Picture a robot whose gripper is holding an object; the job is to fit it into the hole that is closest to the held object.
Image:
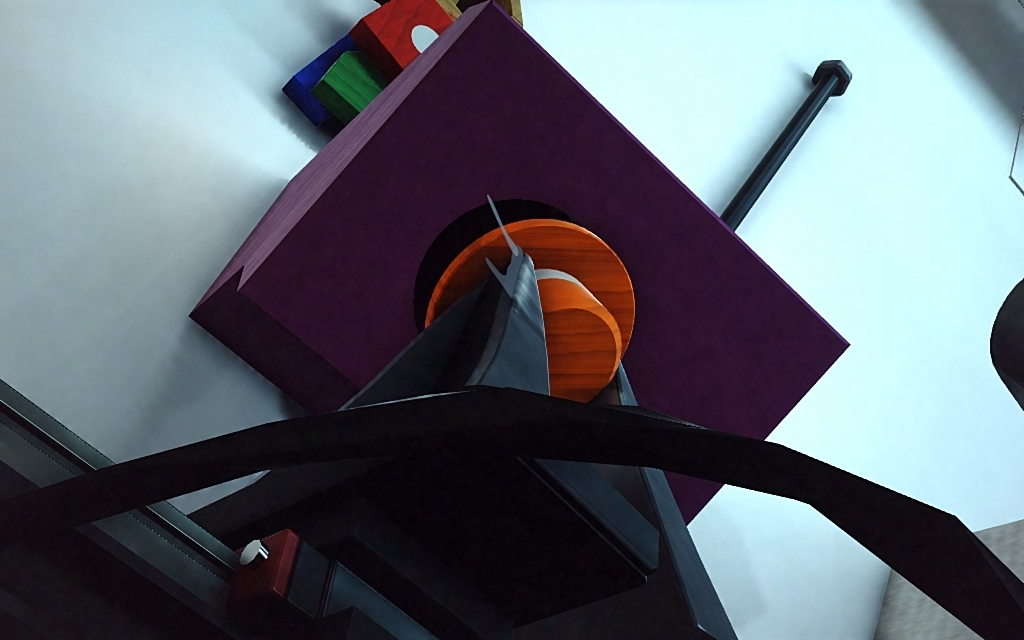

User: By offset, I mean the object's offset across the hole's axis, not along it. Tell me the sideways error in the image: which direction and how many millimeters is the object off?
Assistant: Left, 1 mm
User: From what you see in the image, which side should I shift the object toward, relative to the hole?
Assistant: The right
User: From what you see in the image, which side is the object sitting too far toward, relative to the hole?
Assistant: The left
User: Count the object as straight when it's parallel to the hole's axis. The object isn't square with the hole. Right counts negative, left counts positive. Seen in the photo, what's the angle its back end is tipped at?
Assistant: -8°
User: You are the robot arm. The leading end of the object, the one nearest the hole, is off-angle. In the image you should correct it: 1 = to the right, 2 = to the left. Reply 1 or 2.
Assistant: 1
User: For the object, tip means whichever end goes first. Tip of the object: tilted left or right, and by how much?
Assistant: Left by 8°
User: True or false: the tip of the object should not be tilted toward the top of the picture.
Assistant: True
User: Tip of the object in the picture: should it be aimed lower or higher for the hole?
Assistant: lower
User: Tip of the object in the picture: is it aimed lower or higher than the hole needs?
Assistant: higher
